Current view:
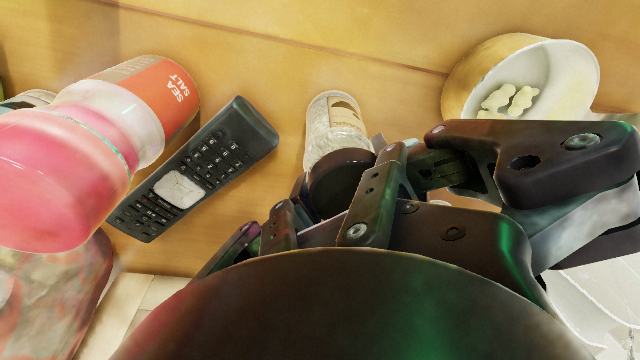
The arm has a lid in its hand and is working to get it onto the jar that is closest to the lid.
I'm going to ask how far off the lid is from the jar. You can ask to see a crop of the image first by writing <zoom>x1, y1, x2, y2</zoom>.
<zoom>240, 60, 410, 230</zoom>
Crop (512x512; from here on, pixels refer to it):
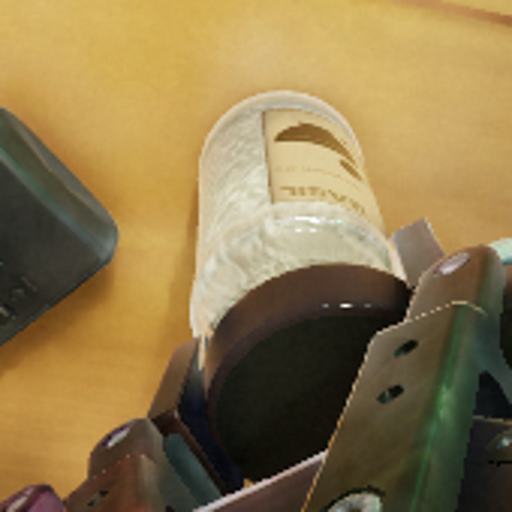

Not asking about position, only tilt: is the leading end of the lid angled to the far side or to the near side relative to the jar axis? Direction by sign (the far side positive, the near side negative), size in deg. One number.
-1

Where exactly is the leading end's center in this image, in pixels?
(325, 367)

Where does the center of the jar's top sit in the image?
(300, 319)

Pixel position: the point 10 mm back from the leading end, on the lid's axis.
(332, 402)

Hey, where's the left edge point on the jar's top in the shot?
(193, 336)

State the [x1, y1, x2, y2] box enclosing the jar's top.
[192, 221, 409, 401]

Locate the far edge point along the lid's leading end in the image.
(337, 452)

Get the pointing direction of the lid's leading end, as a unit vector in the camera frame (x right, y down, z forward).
[-0.05, -0.61, 0.79]

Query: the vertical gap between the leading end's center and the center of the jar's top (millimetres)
16

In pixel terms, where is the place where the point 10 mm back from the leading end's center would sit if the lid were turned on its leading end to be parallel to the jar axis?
(331, 402)

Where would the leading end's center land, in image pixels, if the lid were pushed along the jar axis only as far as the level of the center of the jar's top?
(316, 319)
